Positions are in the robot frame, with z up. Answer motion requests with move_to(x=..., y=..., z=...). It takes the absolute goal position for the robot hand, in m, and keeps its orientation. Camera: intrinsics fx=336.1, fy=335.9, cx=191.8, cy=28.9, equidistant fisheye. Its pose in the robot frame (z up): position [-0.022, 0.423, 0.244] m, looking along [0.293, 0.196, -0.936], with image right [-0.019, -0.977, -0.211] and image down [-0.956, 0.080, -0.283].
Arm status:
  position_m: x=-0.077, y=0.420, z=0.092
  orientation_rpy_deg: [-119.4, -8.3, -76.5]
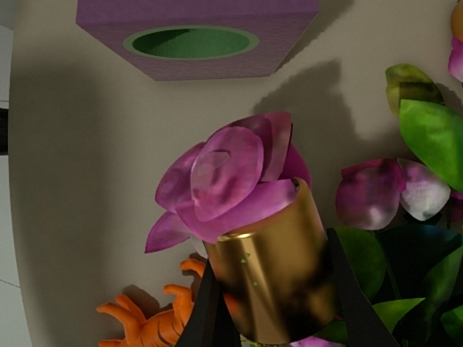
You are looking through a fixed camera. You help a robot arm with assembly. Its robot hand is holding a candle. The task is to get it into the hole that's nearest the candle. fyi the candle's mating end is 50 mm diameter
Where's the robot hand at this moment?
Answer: x=-0.077, y=0.420, z=0.092
